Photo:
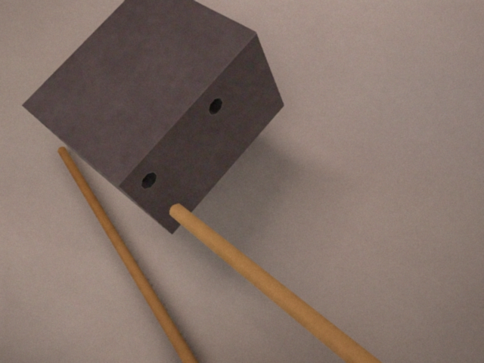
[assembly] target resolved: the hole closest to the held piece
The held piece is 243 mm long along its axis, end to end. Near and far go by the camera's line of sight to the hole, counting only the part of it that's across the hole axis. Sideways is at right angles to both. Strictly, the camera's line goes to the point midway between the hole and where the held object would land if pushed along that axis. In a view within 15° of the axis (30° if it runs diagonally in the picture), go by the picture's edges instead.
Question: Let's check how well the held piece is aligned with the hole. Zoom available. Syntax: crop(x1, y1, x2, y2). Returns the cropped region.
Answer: crop(90, 140, 240, 290)
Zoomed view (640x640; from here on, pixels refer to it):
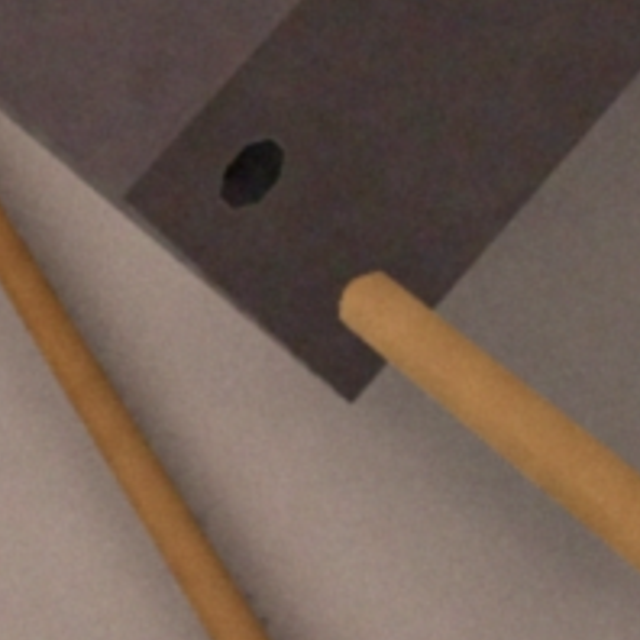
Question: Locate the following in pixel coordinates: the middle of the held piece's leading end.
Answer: (355, 291)
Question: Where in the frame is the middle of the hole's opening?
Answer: (252, 174)
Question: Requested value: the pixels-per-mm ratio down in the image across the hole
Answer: 13.4
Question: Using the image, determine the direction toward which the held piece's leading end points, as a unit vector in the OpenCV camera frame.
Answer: [-0.72, -0.51, 0.47]
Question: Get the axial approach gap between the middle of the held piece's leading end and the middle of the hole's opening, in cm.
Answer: 1.34 cm
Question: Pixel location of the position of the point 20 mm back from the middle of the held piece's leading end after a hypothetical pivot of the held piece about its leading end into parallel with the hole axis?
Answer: (546, 445)
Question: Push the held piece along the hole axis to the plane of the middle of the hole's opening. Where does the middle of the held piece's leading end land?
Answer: (239, 197)
